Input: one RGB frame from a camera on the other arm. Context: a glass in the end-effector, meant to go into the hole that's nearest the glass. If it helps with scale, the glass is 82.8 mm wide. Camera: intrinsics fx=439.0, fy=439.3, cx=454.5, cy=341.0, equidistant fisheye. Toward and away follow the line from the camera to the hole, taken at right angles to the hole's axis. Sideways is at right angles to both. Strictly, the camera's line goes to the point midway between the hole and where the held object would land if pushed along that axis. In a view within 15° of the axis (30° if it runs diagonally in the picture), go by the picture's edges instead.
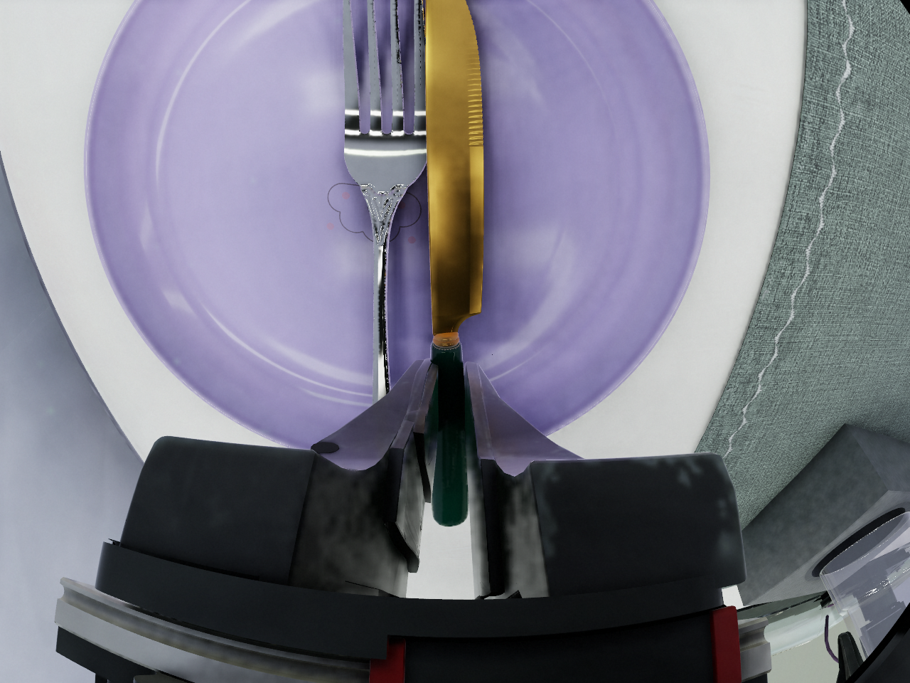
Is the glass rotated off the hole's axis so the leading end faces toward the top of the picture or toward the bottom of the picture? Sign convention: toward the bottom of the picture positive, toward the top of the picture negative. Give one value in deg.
-2
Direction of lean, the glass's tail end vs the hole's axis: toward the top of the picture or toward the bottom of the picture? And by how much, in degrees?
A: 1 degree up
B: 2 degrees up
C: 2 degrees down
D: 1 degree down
C
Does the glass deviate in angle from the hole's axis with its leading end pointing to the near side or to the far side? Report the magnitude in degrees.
Near side, 3 degrees
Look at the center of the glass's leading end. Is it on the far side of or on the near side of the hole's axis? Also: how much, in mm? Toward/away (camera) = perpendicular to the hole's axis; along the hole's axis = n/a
Hard to tell from this view: probably between 10 mm to the near side and 6 mm to the far side. A closer look or another angle would help.
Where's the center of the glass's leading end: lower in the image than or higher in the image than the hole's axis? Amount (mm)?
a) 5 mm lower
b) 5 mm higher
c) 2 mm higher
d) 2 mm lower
b
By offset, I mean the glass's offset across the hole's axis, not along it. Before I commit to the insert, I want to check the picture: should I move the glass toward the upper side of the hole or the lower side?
Move it toward the lower side in the picture.
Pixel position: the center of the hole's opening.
[859, 544]
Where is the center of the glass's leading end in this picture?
[866, 545]
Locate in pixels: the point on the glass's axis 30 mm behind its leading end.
[881, 580]
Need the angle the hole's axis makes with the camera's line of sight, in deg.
77 degrees
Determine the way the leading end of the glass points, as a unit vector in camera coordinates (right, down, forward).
[0.01, -0.62, 0.78]
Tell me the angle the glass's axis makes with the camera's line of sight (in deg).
81 degrees
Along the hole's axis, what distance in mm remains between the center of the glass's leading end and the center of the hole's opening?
3 mm
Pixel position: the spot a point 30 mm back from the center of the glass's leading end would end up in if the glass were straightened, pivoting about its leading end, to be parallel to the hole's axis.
[882, 579]
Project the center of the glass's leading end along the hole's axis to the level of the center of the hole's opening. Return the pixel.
[865, 541]
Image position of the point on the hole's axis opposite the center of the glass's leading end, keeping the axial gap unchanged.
[861, 548]
